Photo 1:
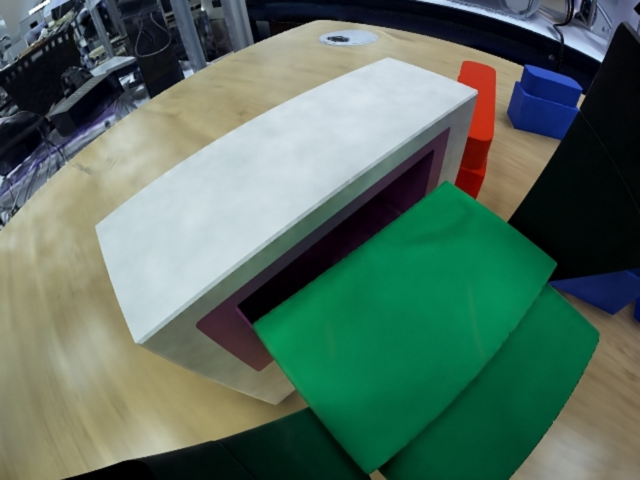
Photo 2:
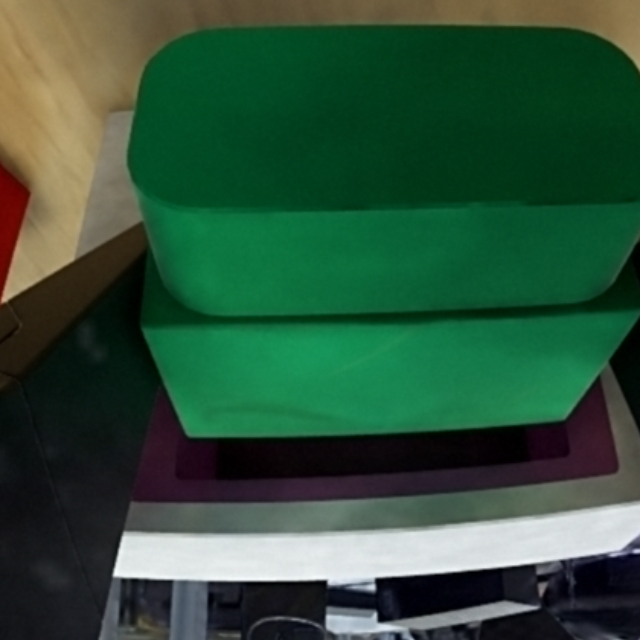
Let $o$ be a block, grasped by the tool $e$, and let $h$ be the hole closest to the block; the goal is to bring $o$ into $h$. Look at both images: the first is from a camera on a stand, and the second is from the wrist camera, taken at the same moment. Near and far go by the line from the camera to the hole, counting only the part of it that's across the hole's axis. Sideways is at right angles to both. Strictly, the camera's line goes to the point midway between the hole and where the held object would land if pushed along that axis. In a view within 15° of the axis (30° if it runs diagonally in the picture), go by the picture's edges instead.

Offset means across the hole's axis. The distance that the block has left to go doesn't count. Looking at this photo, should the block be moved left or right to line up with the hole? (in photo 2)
It should be moved left.
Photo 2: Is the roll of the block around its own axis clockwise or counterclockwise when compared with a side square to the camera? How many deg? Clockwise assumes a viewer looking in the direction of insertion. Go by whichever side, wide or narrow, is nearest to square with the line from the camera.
Counterclockwise, 11 degrees
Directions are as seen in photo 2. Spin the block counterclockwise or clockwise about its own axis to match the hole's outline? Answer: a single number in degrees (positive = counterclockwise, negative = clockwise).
-1
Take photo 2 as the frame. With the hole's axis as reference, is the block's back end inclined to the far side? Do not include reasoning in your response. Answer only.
No
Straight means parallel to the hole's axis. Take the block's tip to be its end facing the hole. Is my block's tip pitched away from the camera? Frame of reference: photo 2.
Yes.
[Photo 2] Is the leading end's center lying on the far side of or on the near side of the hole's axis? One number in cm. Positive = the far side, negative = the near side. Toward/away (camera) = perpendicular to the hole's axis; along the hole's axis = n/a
0.36
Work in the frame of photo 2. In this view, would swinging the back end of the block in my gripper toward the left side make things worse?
No
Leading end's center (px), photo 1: (365, 275)
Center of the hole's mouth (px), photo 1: (355, 253)
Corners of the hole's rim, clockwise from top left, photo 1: (233, 307), (434, 147), (418, 224), (275, 353)
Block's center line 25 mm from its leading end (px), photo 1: (432, 339)
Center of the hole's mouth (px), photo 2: (368, 381)
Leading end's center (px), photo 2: (374, 348)
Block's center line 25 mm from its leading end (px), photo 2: (385, 270)
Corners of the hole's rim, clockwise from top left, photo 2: (188, 306), (537, 284), (571, 456), (174, 479)
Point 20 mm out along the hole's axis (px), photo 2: (364, 324)
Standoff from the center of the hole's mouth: 0.53 cm
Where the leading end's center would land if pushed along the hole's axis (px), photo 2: (374, 362)
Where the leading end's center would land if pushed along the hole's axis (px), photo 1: (352, 263)
